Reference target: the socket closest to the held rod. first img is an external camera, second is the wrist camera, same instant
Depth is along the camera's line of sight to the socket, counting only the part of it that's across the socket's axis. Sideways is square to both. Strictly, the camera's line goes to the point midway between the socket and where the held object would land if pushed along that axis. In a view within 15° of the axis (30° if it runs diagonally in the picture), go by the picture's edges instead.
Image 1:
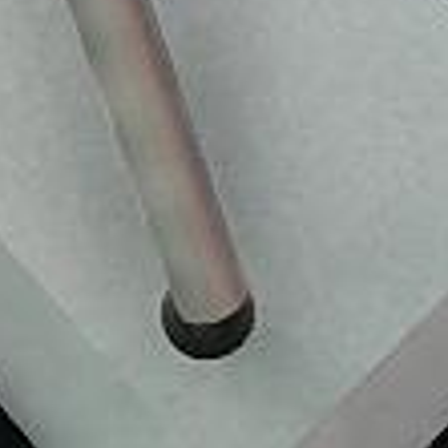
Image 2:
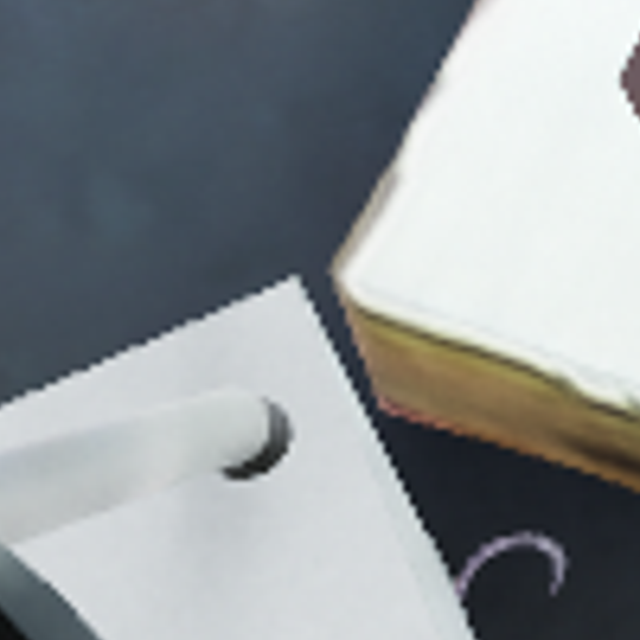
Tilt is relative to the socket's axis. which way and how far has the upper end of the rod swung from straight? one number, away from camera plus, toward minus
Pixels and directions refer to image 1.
+29°

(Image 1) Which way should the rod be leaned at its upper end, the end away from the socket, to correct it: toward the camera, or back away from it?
Toward the camera

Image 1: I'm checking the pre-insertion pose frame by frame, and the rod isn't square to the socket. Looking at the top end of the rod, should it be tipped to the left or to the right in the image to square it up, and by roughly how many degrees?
To the right, about 19°
